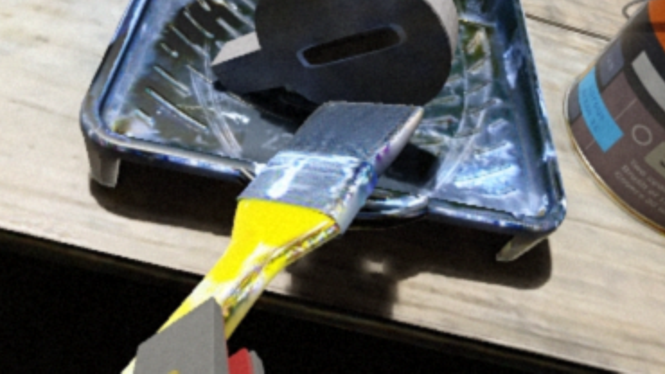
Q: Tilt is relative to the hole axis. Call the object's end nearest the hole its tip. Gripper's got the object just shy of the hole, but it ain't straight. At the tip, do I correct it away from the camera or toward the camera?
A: Toward
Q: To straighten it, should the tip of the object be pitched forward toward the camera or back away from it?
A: The tip should be pitched forward toward the camera.
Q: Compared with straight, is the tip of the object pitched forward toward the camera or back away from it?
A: The tip is pitched back away from the camera.
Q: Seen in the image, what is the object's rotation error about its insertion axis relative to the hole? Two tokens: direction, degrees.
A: clockwise 9
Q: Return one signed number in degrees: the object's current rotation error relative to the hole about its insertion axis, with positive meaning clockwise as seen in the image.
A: 9
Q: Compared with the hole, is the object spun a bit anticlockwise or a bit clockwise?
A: clockwise
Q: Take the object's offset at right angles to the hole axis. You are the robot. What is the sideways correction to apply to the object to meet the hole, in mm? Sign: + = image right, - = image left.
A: -19.9 mm
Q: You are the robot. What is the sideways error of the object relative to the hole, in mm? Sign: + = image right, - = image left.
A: +19.9 mm
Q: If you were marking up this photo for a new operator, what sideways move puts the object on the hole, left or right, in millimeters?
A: Left, 19.9 mm
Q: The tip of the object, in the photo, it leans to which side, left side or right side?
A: right
